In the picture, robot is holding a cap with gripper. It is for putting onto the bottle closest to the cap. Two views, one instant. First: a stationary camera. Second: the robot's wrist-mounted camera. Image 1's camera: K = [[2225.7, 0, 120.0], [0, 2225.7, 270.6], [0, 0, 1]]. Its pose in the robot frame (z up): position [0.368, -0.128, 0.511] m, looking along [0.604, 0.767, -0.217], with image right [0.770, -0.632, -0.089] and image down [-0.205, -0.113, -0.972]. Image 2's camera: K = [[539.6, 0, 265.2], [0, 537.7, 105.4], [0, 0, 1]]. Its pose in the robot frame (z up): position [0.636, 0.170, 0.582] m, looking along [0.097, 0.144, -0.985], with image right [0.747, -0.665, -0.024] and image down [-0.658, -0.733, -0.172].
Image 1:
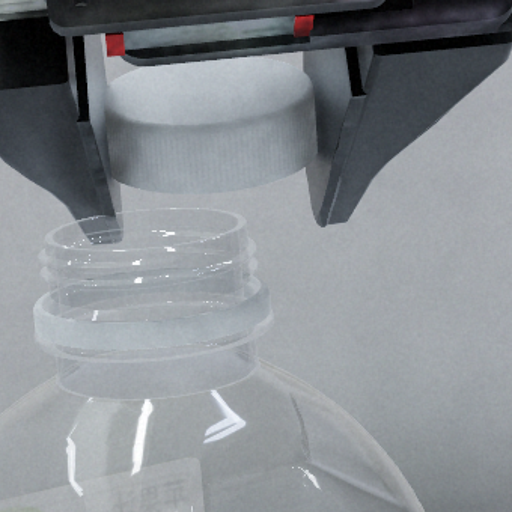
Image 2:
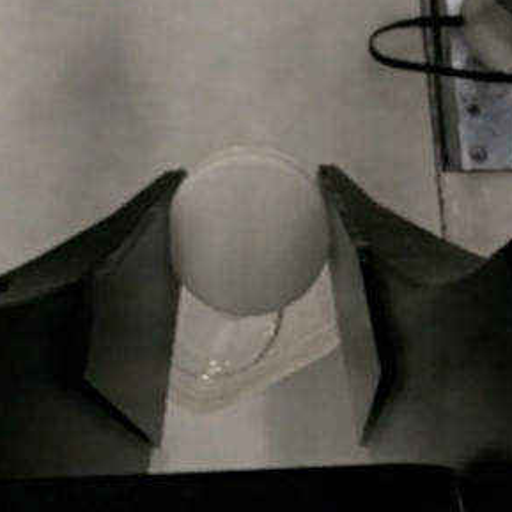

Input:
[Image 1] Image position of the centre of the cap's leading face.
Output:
[209, 153]

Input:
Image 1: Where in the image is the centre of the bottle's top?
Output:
[145, 228]

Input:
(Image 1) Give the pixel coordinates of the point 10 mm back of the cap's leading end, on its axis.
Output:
[205, 101]

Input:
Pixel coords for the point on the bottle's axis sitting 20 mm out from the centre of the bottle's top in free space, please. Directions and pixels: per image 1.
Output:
[135, 112]

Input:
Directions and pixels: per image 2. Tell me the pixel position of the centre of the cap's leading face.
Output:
[249, 222]

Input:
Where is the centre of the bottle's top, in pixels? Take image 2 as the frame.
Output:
[206, 311]

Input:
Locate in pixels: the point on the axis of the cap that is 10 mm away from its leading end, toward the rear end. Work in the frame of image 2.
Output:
[248, 232]

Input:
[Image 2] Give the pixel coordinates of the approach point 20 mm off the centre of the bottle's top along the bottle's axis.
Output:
[194, 329]

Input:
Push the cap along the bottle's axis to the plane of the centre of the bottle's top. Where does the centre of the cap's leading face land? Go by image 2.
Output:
[251, 221]

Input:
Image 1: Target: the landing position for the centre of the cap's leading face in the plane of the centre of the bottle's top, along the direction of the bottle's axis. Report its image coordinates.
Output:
[213, 197]

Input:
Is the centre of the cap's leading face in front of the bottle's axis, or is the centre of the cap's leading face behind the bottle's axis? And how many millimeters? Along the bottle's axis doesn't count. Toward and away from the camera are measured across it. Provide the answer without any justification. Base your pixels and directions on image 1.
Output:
Behind, 22.7 mm

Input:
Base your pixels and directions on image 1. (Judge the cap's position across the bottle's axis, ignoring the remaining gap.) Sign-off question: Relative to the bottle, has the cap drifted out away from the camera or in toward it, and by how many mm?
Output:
Out away from the camera, 22.7 mm

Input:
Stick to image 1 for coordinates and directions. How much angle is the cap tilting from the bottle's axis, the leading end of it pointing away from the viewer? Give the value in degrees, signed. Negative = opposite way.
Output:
11.0

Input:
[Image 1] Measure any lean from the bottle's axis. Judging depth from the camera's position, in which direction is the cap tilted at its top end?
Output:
Toward the camera's position
